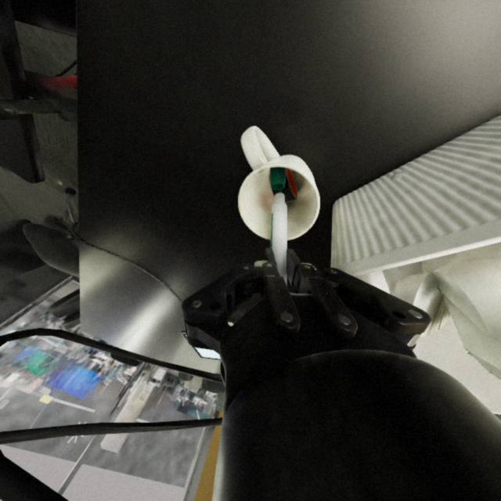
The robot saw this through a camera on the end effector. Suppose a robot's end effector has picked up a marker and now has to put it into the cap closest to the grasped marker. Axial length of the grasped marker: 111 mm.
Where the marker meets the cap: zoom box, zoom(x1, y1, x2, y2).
zoom(230, 140, 330, 240)
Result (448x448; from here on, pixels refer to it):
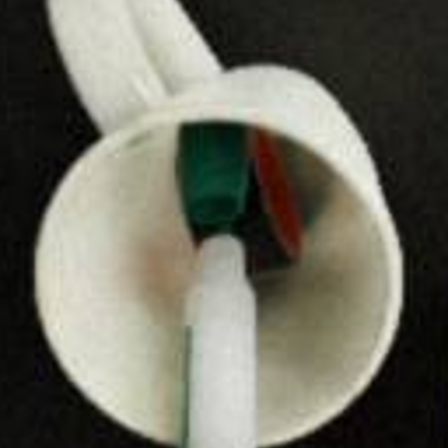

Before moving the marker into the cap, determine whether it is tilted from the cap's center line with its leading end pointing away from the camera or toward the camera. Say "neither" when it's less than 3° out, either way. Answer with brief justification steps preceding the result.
If it were straight, the marker would be seen about 62° from end-on
It's seen about 56° from end-on
Its tail end leans 62 - 56 = 6° toward the camera, so its leading end points away from the camera
Answer: away

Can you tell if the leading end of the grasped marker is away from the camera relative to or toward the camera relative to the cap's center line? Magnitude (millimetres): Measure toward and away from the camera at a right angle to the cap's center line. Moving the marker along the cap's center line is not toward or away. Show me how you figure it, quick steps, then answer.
Leading end at (221, 222), cap at (212, 208)
Gap along the axis ≈ 3.0 mm
Pushed straight in, it lands at (221, 211)
Its miss has a component of 3.4 px away from the camera
Scale that way ≈ 1.95 px/mm
Offset = 3.4 / 1.95 = 1.7 mm
Answer: 1.7 mm away
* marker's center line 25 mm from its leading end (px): (220, 309)
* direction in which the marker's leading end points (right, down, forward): [0.06, -0.97, 0.22]
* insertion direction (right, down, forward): [0.05, -0.99, 0.12]
